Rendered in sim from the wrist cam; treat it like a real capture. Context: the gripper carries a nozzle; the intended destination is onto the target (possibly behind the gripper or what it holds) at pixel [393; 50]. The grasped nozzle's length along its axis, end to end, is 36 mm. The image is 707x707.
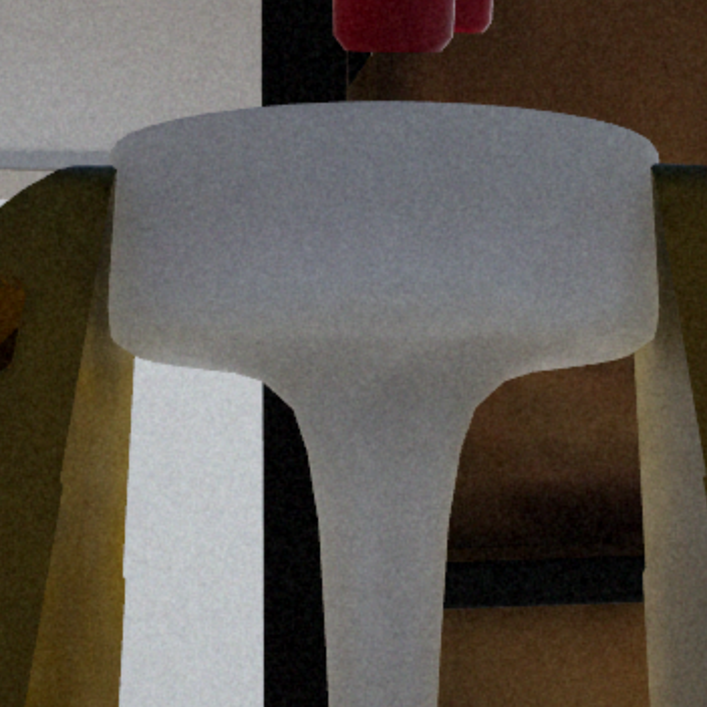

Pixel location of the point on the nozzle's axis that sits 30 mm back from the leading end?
(383, 692)

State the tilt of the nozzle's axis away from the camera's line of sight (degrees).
79.6 deg

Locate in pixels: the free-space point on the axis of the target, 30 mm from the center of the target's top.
(385, 554)

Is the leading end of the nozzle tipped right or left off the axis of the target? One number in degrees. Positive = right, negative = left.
-0.7

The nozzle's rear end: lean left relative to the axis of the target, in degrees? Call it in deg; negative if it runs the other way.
-0.7

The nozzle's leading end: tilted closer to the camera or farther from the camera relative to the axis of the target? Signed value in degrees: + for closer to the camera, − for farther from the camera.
-14.6

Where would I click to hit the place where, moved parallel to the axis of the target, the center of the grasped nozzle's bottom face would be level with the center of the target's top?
(386, 51)

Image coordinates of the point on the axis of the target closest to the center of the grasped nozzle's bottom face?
(391, 153)

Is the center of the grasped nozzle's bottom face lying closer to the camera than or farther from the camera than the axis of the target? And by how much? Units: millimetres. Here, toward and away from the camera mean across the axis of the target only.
Hard to tell from this view: probably between 8.0 mm closer and 11.0 mm farther. I'd look again from closer, or from another side.

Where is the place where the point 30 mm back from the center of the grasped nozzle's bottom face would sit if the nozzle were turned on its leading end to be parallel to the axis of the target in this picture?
(377, 669)

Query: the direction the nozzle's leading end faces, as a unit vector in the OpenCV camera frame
[-0.01, -0.96, 0.28]
